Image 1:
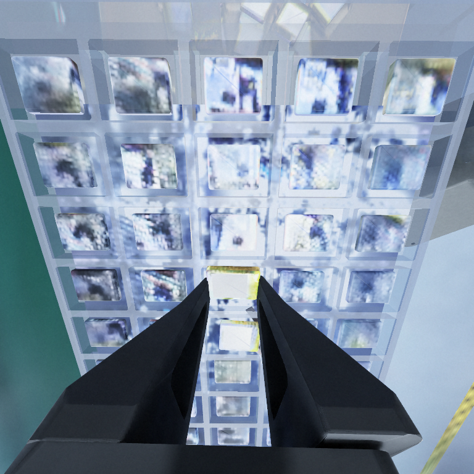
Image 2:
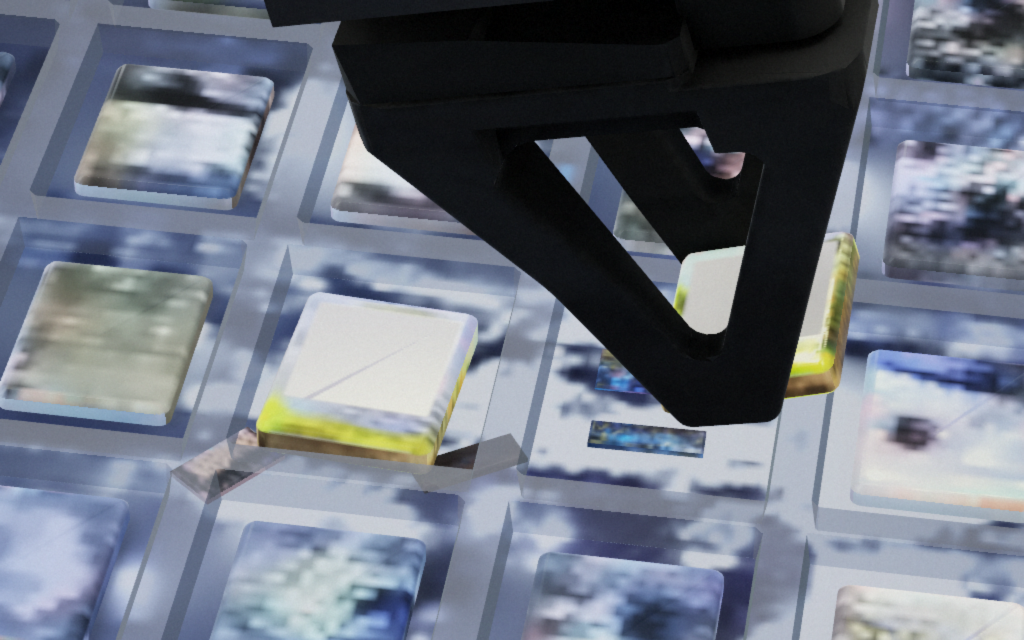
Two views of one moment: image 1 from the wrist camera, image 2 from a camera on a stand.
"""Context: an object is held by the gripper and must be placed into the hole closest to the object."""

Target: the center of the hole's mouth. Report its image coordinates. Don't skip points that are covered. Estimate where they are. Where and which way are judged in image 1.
x=233, y=290
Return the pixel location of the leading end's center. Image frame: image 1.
x=233, y=280
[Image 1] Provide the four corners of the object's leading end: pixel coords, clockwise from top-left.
x=206, y=264, x=260, y=265, x=256, y=294, x=210, y=293
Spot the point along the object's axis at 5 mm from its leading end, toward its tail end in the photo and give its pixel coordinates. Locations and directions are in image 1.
x=233, y=286
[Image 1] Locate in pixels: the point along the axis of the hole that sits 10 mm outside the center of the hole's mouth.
x=233, y=298
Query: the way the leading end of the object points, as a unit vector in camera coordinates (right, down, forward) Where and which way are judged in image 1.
[0.02, -0.54, 0.84]
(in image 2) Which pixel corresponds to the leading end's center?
x=763, y=335
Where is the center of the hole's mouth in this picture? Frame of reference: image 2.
x=661, y=382
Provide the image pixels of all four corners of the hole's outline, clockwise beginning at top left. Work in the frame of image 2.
x=561, y=271, x=800, y=295, x=768, y=501, x=514, y=474
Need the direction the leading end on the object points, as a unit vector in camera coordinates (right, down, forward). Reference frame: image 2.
[0.30, 0.77, 0.57]
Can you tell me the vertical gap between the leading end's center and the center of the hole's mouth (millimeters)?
11.3 mm
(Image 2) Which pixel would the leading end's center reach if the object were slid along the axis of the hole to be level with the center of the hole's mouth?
x=760, y=394
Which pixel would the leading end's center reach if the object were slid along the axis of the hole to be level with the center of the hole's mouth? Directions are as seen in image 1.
x=233, y=272
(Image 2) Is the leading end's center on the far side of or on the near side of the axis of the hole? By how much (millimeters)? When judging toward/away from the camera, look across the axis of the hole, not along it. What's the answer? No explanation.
near side, 1.5 mm
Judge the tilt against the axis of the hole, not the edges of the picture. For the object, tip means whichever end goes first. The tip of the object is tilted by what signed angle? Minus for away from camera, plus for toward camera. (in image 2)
+2°
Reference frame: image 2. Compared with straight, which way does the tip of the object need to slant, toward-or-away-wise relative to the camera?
Away from the camera
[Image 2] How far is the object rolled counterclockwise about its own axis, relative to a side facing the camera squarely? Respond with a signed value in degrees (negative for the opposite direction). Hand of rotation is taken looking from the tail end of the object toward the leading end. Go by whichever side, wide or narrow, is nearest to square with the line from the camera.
-18
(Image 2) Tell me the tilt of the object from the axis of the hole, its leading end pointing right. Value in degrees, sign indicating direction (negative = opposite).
18
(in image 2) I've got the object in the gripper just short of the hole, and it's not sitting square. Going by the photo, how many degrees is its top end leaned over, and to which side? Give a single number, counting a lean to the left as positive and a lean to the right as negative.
18°
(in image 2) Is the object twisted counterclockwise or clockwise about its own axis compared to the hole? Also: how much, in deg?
0°
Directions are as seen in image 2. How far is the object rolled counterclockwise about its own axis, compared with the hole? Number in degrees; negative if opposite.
0
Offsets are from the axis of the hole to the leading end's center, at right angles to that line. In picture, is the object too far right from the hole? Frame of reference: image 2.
Yes
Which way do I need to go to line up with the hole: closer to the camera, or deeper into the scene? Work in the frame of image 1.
Deeper into the scene.
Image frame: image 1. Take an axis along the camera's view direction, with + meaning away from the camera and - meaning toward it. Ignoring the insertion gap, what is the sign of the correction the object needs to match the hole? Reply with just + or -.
+
